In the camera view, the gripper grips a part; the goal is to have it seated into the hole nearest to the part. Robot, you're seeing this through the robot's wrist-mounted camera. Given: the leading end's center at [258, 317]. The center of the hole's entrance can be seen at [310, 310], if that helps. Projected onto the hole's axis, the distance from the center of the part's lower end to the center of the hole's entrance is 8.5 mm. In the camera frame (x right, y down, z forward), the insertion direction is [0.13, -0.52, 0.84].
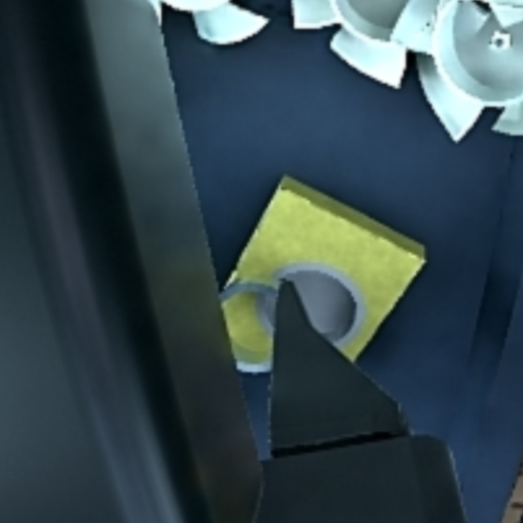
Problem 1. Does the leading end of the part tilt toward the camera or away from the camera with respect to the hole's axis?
away

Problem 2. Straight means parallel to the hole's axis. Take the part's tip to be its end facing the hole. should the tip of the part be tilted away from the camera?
no
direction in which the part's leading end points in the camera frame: [0.11, -0.20, 0.97]
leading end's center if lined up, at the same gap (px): [306, 327]
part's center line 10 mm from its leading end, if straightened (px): [252, 339]
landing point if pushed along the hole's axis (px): [264, 300]
